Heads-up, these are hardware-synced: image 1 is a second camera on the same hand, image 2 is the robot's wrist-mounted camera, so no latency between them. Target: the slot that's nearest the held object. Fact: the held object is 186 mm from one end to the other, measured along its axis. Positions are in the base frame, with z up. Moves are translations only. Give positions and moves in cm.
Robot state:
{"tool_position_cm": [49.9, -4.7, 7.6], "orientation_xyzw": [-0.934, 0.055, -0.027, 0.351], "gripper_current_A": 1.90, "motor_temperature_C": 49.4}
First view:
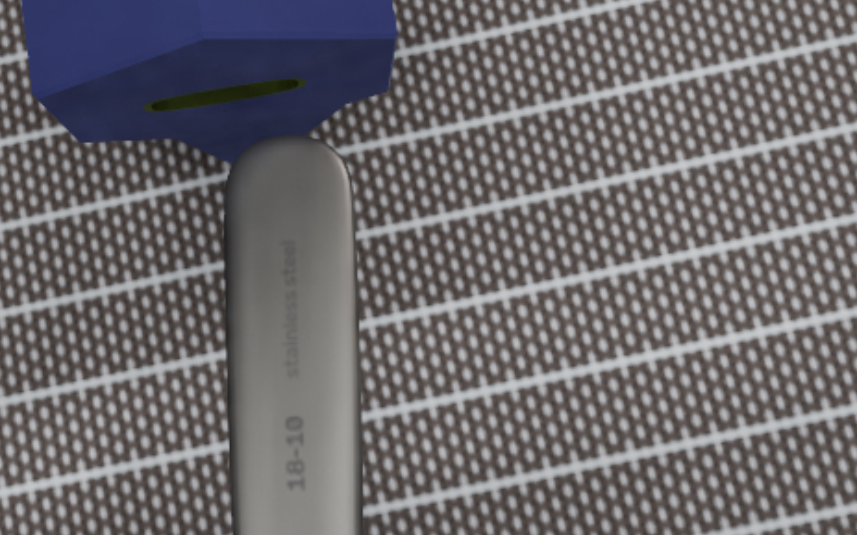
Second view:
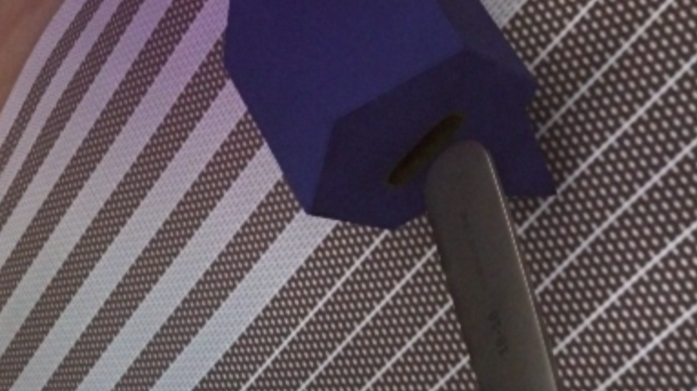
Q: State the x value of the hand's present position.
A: 49.9 cm

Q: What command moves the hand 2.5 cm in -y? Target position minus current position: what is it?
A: [0.0, -2.5, 0.0]
